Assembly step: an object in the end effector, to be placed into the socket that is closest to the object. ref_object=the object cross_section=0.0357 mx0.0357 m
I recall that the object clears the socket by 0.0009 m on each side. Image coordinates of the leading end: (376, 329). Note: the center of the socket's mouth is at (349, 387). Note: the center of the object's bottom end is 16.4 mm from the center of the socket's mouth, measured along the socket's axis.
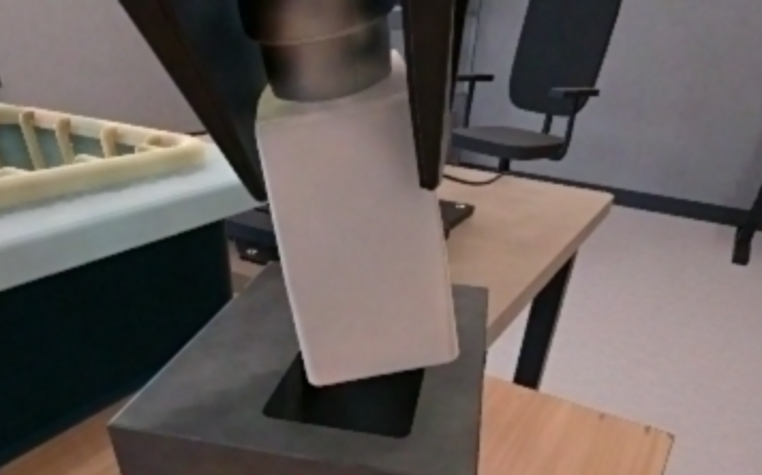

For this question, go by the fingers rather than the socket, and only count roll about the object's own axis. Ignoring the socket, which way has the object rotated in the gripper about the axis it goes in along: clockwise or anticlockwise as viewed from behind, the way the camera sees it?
anticlockwise

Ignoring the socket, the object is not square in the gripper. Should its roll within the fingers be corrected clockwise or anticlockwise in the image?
Clockwise

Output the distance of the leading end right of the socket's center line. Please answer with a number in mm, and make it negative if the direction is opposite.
6.3

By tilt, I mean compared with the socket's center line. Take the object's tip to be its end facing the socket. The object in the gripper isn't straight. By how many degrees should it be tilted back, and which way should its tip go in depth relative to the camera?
11.0°, tip toward the camera

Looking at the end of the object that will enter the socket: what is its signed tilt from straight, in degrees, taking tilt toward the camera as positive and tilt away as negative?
-11.0°

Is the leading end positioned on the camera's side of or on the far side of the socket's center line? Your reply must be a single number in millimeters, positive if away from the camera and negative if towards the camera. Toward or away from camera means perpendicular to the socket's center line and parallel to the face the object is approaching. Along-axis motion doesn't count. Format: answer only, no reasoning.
1.9

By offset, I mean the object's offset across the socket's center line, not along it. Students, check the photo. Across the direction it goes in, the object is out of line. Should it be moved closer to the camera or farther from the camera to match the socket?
Closer

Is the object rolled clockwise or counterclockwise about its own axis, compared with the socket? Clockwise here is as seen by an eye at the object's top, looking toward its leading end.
Counterclockwise

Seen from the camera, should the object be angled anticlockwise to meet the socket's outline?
No

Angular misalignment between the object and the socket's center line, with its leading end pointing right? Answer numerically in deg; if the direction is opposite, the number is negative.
11.3

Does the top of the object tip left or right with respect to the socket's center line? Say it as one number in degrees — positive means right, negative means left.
-11.3

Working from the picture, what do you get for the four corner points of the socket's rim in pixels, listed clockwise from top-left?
(302, 345), (426, 362), (408, 440), (258, 415)

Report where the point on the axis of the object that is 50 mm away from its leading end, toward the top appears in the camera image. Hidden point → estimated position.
(338, 116)

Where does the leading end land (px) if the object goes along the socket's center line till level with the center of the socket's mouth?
(373, 384)
